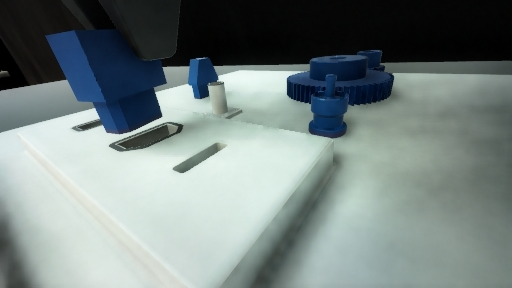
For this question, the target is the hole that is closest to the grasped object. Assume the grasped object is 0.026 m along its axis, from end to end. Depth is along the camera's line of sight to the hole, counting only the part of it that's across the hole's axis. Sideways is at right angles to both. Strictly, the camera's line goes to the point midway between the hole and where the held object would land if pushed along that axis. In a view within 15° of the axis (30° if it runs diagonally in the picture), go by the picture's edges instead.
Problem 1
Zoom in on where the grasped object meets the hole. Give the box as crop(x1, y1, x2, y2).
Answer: crop(30, 0, 210, 180)
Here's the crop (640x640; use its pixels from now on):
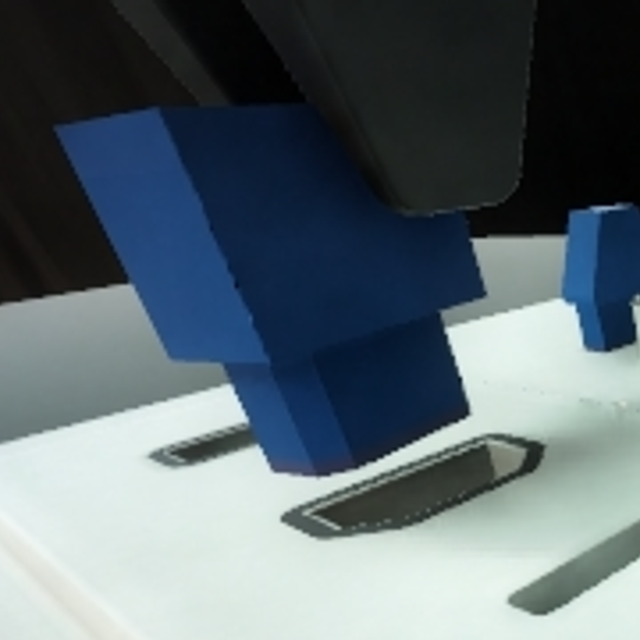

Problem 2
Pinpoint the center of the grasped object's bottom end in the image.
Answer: (387, 437)

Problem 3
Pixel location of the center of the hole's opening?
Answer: (433, 481)

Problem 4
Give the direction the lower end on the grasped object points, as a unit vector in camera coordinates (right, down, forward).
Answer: [0.10, 0.88, 0.46]

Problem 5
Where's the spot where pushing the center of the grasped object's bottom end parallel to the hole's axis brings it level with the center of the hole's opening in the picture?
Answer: (406, 492)

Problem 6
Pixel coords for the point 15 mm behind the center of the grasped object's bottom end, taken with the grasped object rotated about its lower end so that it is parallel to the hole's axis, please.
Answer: (326, 266)

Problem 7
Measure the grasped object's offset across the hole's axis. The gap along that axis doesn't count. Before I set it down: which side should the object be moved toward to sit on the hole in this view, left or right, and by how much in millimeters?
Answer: Right, 2 millimeters
